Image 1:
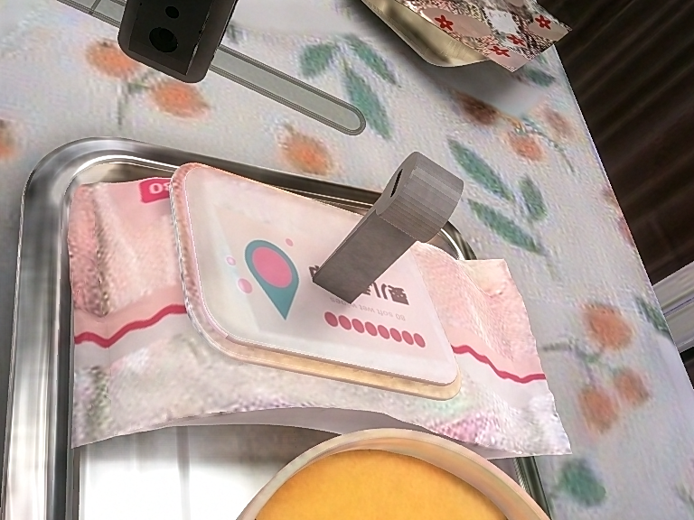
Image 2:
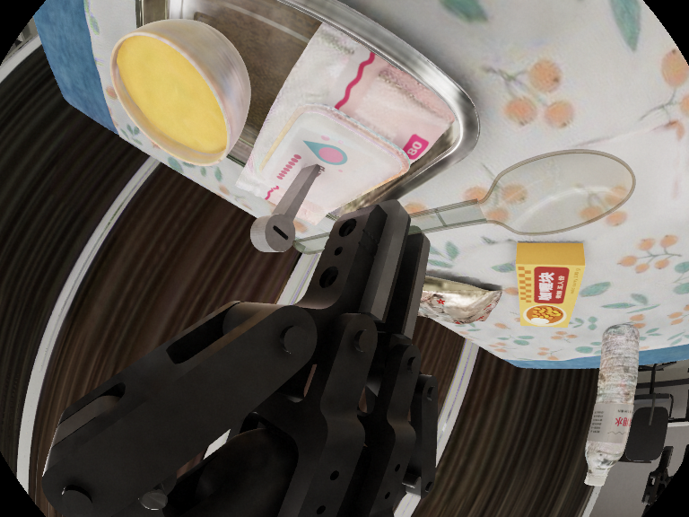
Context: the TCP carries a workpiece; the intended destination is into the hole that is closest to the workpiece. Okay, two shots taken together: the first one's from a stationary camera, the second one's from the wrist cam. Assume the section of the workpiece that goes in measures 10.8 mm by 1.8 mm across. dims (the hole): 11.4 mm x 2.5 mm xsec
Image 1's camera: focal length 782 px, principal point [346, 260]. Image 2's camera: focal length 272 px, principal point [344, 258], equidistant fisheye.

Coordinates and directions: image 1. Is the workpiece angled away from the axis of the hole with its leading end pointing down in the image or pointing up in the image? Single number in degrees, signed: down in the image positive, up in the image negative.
-8
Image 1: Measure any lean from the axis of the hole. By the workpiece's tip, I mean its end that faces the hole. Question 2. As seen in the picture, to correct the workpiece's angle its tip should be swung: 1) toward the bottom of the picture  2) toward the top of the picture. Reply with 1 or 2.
1
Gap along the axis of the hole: 0.0158 m
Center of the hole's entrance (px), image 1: [396, 183]
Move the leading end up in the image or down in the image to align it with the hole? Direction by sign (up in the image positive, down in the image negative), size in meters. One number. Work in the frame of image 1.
-0.0081
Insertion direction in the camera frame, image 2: [-0.76, -0.03, 0.65]
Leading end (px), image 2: [296, 248]
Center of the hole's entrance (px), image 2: [280, 232]
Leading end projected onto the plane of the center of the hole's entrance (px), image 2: [277, 248]
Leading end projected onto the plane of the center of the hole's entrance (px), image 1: [414, 158]
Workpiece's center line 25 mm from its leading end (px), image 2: [332, 240]
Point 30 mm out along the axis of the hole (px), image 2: [320, 230]
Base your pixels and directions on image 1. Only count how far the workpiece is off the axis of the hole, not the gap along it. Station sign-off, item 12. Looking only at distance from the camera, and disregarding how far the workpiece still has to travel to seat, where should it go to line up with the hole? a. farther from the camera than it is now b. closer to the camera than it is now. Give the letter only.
a
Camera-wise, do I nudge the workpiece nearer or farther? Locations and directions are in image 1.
farther
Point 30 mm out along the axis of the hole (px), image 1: [302, 123]
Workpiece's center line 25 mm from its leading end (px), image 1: [277, 87]
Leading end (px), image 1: [365, 126]
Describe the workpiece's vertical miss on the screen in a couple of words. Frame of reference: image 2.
Too far down
